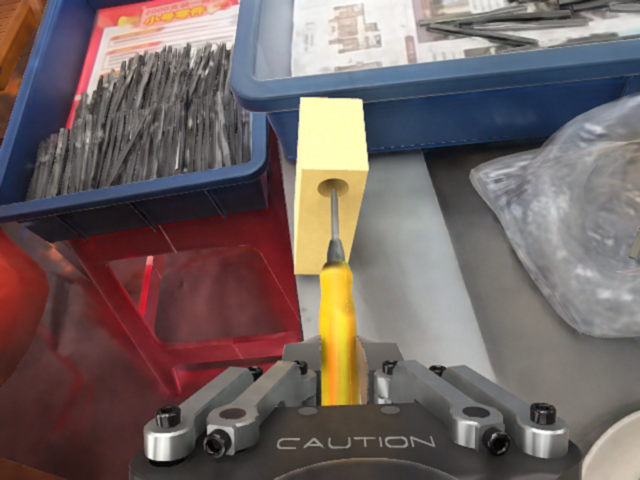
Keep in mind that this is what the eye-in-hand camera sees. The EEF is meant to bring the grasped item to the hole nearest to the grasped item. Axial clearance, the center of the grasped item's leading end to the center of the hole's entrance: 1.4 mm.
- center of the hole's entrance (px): [333, 188]
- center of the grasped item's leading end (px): [334, 189]
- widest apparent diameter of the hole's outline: 32 px
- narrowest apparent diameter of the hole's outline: 19 px
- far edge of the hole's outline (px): [333, 197]
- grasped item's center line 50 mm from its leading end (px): [336, 291]
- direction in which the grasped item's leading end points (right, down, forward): [-0.01, -0.90, 0.44]
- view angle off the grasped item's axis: 59°
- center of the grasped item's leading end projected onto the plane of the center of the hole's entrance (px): [333, 187]
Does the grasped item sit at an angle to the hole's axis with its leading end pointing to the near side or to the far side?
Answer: near side
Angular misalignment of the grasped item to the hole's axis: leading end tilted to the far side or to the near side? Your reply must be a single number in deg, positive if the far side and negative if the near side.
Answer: -6
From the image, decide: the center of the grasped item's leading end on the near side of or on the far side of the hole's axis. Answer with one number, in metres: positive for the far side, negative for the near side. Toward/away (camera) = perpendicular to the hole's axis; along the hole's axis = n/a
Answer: -0.0009
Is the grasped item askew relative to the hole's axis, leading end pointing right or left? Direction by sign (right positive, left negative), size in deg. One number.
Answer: 1
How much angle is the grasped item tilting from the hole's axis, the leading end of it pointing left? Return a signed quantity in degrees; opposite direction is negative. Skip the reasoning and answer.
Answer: -1
